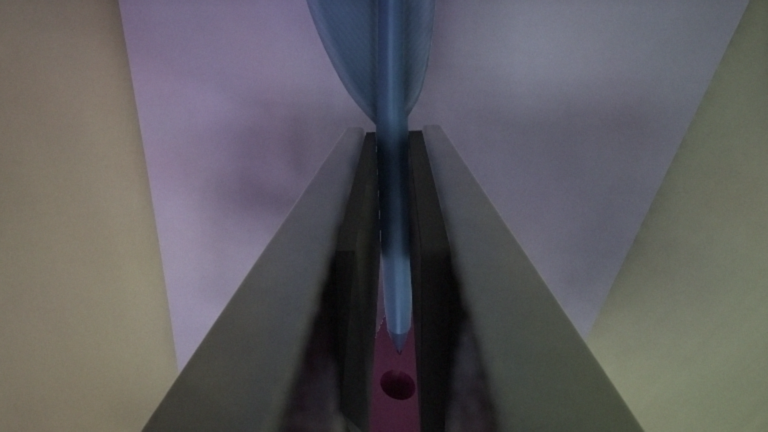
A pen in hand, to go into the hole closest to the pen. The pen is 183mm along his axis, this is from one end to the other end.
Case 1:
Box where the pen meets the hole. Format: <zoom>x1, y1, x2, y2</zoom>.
<zoom>290, 222, 500, 432</zoom>
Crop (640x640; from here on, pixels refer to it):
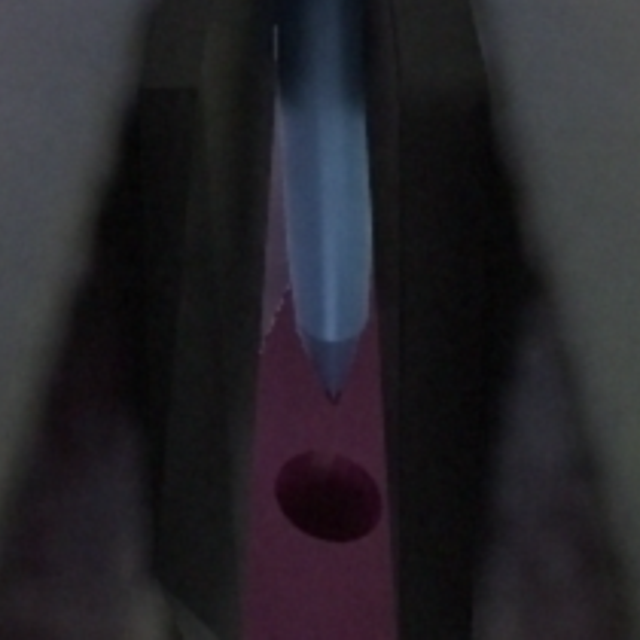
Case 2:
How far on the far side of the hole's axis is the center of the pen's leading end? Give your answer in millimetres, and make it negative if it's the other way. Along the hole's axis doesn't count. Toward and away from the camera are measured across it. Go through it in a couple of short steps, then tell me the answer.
Leading end at (334, 403), hole at (328, 495)
Gap along the axis ≈ 3.4 mm
Pushed straight in, it lands at (325, 430)
Its miss has a component of 58.8 px further from the camera
Scale that way ≈ 9.36 px/mm
Offset = 58.8 / 9.36 = 6.3 mm
So: 6.3
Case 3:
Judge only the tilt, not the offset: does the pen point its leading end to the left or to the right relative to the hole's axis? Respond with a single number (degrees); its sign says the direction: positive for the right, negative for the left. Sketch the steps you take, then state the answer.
Leading end at (334, 403)
30 mm back along its center line: (318, 93)
If it were straight, that would be at (426, 121)
The difference has a component of 112.1 px to the left
At about 13.47 px/mm, that's 112.1 / 13.47 = 8.3 mm
Its back end leans asin(8.3 / 30) = 16° that way, so its leading end points to the right
So: 16
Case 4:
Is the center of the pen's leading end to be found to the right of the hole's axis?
No
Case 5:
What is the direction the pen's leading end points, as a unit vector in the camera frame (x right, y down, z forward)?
[0.06, 0.91, 0.41]
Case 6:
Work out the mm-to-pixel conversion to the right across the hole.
12.4
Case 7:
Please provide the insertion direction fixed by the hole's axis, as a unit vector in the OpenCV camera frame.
[-0.21, 0.85, 0.48]
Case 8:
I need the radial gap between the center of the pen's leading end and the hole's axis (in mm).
6.6
